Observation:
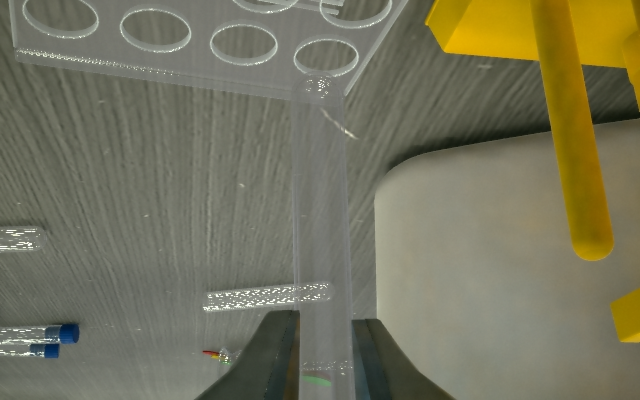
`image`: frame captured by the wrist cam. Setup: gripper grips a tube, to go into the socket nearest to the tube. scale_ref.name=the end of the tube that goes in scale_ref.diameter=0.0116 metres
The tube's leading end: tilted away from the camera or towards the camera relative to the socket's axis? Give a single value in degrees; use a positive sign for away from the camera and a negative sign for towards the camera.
-10

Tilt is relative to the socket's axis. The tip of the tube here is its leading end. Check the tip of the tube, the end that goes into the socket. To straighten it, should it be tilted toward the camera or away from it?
Away from it

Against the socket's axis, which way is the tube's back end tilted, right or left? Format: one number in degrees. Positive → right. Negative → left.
0
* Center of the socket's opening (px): [326, 59]
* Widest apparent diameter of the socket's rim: 61 px
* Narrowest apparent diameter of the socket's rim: 36 px
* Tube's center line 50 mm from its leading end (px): [323, 300]
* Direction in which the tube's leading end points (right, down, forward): [-0.03, -0.97, 0.24]
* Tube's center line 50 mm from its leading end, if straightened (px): [324, 291]
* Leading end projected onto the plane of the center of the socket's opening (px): [315, 60]
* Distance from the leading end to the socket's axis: 2 mm
